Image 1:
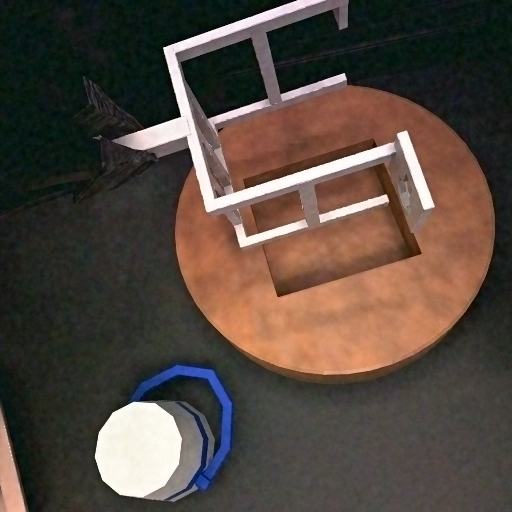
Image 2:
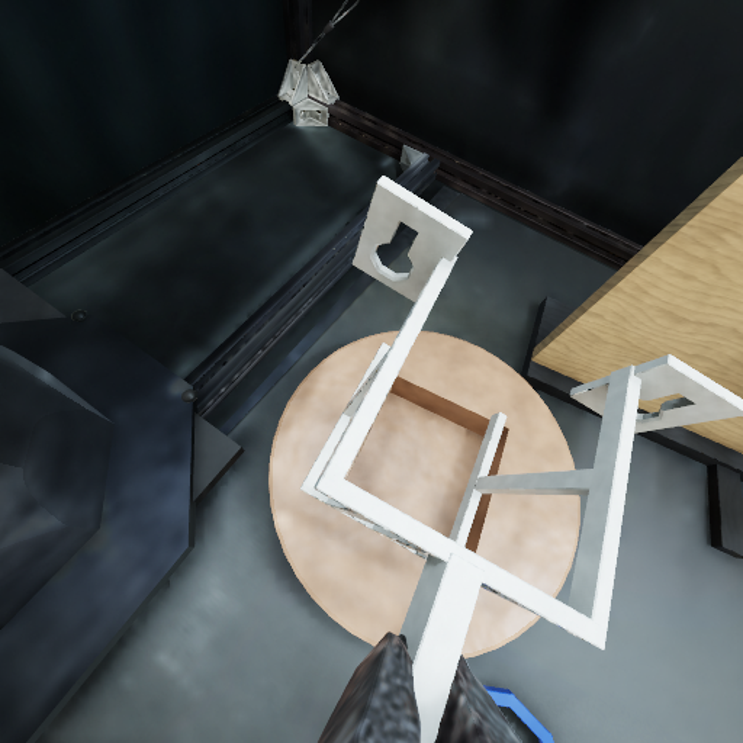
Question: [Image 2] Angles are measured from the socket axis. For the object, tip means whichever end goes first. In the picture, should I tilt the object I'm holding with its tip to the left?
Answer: No

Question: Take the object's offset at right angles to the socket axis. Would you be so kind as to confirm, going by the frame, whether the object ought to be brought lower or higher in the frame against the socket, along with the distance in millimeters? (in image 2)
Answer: Higher, 3.2 mm

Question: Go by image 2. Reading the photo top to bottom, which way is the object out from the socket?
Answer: Toward the bottom

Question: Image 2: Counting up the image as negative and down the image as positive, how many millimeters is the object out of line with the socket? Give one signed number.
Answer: +3.2 mm

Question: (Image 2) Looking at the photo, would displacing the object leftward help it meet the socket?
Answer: No

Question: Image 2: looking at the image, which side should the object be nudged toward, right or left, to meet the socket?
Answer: right

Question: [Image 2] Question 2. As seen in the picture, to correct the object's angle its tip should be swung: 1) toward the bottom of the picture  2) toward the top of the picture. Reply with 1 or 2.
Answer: 1

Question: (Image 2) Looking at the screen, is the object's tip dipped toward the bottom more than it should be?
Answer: No
